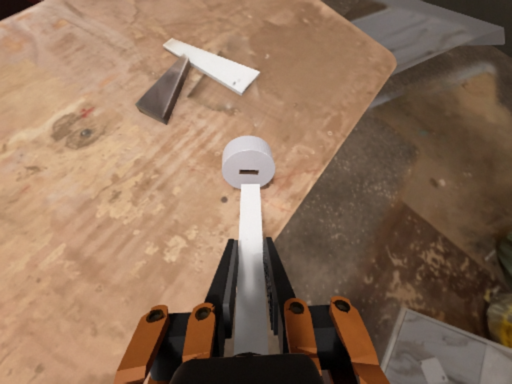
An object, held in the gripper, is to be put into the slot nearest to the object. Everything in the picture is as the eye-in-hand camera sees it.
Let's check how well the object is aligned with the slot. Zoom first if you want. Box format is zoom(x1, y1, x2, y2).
zoom(210, 160, 310, 260)
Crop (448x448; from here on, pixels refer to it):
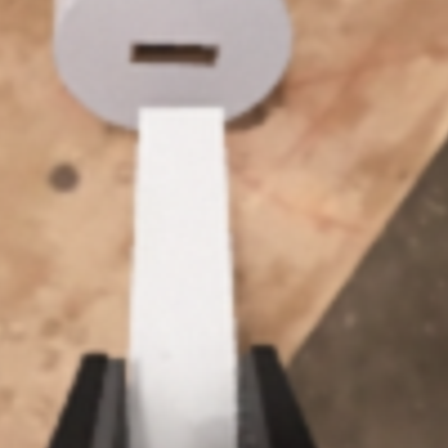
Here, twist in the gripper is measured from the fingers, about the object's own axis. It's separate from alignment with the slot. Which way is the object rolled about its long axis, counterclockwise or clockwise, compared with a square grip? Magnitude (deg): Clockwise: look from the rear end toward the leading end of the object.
0°
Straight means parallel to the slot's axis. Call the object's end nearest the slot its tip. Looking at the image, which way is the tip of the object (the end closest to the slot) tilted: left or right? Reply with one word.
right
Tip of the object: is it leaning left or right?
Right.
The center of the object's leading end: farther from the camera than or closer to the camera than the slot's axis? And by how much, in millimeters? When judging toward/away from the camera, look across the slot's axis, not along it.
closer, 0.6 mm
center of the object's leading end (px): [181, 116]
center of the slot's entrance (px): [174, 54]
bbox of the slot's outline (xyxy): [134, 43, 215, 64]
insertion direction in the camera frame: [-0.09, -0.75, 0.65]
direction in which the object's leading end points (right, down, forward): [-0.02, -0.75, 0.66]
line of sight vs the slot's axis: 43°
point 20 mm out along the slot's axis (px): [179, 106]
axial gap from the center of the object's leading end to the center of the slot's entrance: 24.0 mm
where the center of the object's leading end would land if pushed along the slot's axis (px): [175, 52]
